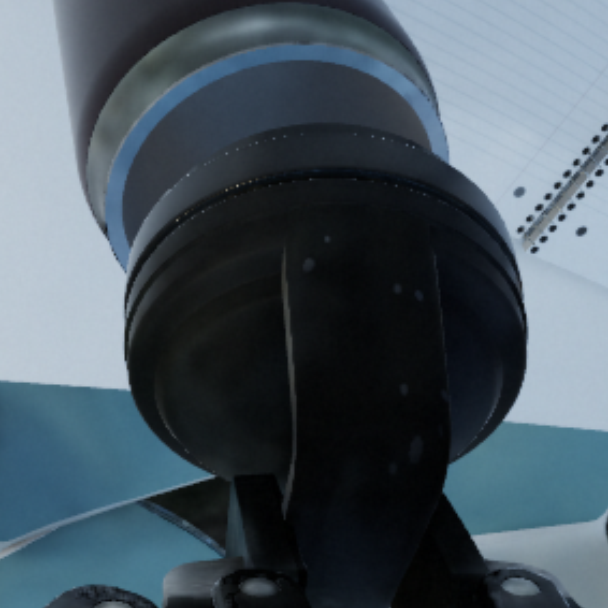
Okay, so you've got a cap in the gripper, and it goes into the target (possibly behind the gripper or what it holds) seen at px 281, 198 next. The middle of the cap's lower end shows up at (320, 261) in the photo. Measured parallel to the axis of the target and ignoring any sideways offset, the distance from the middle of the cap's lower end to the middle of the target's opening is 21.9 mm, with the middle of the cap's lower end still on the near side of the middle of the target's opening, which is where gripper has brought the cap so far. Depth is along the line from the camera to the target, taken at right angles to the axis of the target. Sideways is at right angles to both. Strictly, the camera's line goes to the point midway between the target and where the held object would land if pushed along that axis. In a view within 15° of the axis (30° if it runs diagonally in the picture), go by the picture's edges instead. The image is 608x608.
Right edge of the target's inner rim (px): (432, 143)
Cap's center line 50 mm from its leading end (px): (333, 461)
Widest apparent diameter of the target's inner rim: 319 px
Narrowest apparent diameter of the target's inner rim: 244 px
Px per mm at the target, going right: 4.6
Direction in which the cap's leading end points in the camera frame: [0.06, -0.81, 0.58]
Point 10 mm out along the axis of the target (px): (292, 226)
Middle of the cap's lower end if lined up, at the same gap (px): (306, 263)
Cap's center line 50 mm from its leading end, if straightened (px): (390, 450)
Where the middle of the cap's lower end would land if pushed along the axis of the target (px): (294, 196)

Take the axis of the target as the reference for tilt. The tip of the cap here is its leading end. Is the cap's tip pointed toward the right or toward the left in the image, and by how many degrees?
Toward the right, 12°

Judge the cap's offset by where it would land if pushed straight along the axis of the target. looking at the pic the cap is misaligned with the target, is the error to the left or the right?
to the right
